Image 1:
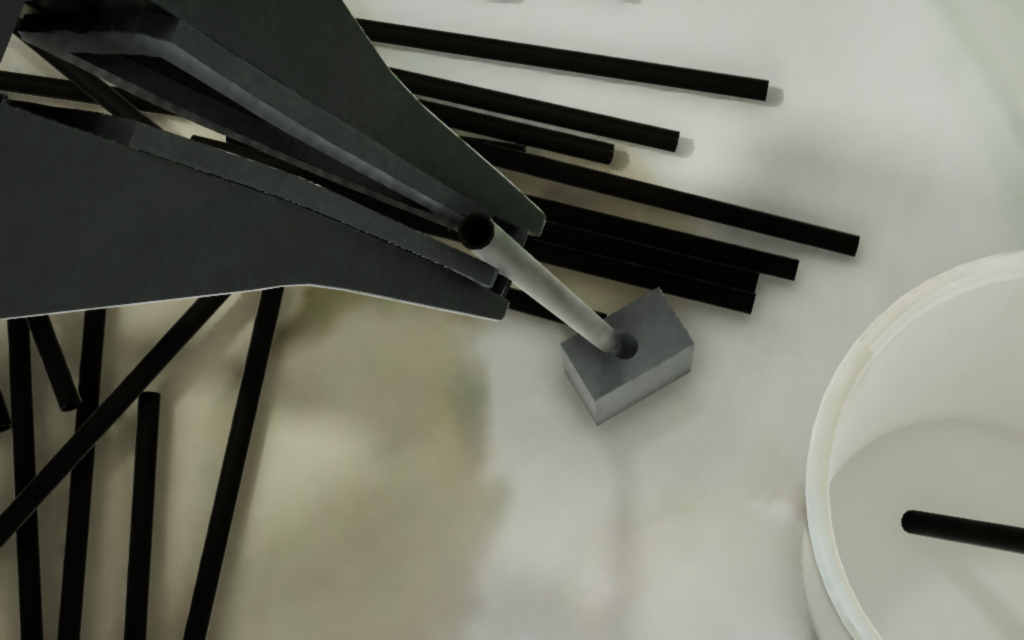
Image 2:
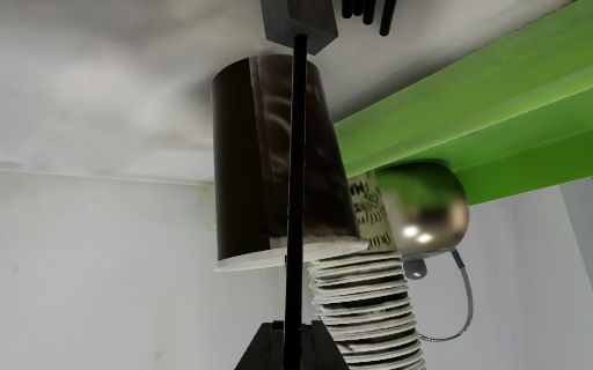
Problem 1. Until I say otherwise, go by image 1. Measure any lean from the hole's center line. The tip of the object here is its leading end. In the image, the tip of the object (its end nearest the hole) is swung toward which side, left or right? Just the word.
right
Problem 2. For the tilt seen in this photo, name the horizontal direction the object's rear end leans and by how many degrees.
Left, 7°
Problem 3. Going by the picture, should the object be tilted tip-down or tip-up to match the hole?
tip-down
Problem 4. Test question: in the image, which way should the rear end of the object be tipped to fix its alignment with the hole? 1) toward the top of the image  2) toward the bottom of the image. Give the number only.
1
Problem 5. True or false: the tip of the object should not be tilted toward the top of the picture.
True
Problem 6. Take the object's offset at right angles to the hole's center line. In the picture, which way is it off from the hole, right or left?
left
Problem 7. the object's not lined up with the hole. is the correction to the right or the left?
to the right
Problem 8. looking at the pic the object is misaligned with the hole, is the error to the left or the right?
to the left
